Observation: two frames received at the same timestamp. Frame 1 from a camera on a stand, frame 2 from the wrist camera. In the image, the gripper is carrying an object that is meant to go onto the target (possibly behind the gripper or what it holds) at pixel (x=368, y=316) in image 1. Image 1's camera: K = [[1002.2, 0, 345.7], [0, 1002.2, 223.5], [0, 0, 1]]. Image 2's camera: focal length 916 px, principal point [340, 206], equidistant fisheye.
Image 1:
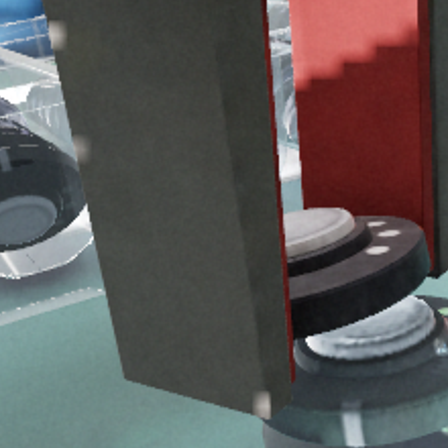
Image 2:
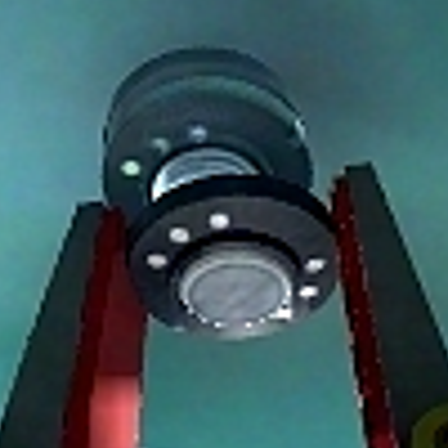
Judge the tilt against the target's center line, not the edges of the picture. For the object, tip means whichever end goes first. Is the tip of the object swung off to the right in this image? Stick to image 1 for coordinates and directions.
Yes.
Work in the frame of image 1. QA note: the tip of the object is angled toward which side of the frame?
Right
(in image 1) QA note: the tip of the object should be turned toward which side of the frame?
Left
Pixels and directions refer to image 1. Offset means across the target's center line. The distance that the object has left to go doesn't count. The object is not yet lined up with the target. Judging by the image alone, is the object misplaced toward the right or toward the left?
Toward the left
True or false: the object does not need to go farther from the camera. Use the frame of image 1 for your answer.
True
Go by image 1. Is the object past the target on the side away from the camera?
Yes
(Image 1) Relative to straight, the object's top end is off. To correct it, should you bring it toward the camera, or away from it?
toward
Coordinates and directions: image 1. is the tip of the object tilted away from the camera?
no
